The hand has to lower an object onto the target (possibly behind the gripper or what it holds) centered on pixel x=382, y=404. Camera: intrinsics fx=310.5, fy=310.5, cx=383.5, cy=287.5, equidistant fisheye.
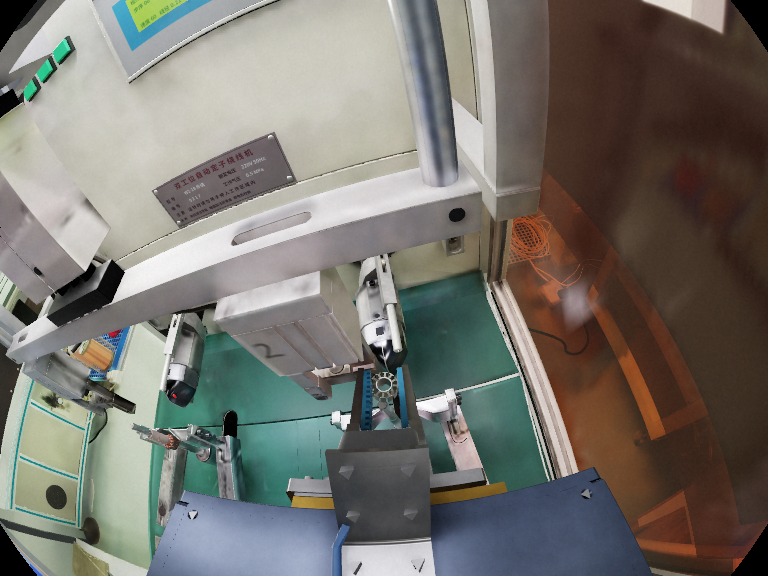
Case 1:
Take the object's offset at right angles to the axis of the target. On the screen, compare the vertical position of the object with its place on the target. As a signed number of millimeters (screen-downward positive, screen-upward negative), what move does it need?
+5.2 mm
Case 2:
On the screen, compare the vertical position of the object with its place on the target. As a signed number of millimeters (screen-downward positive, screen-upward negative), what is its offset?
-5.2 mm
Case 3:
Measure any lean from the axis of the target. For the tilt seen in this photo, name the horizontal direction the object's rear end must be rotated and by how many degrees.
Left, 10°
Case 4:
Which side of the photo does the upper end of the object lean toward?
The right.
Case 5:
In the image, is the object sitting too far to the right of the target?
Yes
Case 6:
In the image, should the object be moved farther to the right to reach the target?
No
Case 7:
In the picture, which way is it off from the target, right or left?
right
